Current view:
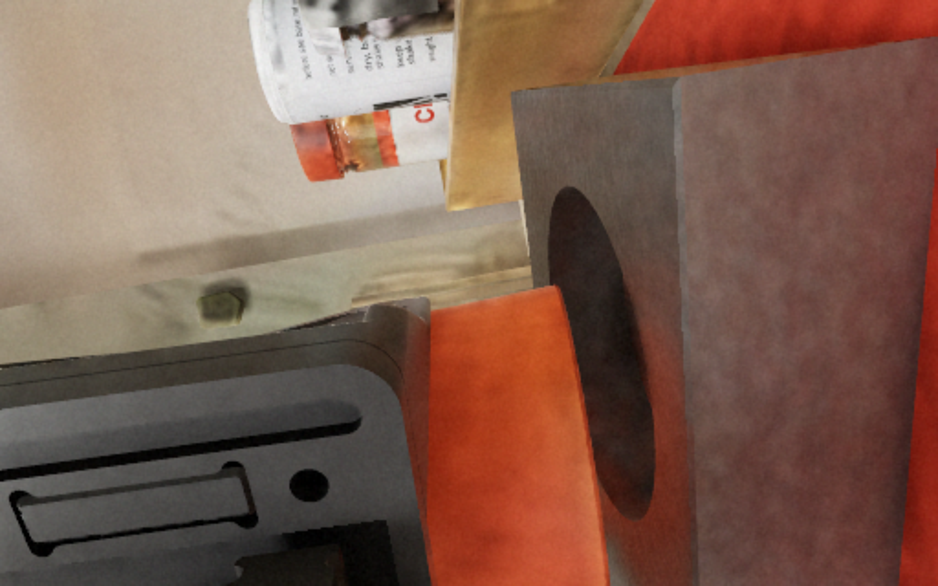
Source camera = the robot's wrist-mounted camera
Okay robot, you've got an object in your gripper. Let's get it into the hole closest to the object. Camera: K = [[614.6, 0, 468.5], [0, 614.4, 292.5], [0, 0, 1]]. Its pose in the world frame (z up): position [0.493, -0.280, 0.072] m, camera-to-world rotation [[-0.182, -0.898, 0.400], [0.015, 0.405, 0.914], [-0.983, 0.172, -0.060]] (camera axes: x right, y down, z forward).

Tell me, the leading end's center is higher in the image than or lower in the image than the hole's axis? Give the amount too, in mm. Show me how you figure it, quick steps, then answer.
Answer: Leading end at (580, 447), hole at (590, 349)
Gap along the axis ≈ 6.4 mm
Pushed straight in, it lands at (608, 442)
Its miss has a component of 94.2 px down in the image
Scale that way ≈ 4.51 px/mm
Offset = 94.2 / 4.51 = 20.9 mm
=> 20.9 mm lower
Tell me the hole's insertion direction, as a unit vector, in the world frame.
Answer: [0.00, 0.00, -1.00]
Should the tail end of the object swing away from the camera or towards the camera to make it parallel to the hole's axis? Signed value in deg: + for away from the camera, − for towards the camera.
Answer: -8
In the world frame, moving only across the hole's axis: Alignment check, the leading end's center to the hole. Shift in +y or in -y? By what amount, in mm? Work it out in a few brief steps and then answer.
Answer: Move down in the image ≈ -20.9 mm, along [-0.98, 0.21, 0.00]
Move away from the camera ≈ -2.2 mm, along [0.21, 0.98, 0.00]
y: -20.9 × 0.21 + -2.2 × 0.98 = -6.5 mm
=> 6.5 mm -y
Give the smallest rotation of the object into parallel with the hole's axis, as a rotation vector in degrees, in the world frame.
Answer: [7, -5, 0]
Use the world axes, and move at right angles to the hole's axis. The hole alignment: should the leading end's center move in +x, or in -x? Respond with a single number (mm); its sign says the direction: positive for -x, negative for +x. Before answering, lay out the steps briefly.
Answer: Move down in the image ≈ -20.9 mm, along [-0.98, 0.21, 0.00]
Move away from the camera ≈ -2.2 mm, along [0.21, 0.98, 0.00]
x: -20.9 × -0.98 + -2.2 × 0.21 = 20.0 mm
=> -20.0
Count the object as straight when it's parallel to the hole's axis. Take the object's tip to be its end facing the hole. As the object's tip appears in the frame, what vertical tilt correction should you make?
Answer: Tip tilted up
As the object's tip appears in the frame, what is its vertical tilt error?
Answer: Tip tilted down
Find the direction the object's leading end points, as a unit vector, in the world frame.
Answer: [-0.09, -0.12, -0.99]
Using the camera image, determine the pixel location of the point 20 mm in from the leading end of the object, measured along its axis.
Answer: (492, 457)
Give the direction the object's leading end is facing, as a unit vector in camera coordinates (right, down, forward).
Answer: [0.99, -0.14, -0.09]
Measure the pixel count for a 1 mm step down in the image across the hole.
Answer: 4.4
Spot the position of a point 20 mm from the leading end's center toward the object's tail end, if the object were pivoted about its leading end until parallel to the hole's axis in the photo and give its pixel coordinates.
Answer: (493, 464)
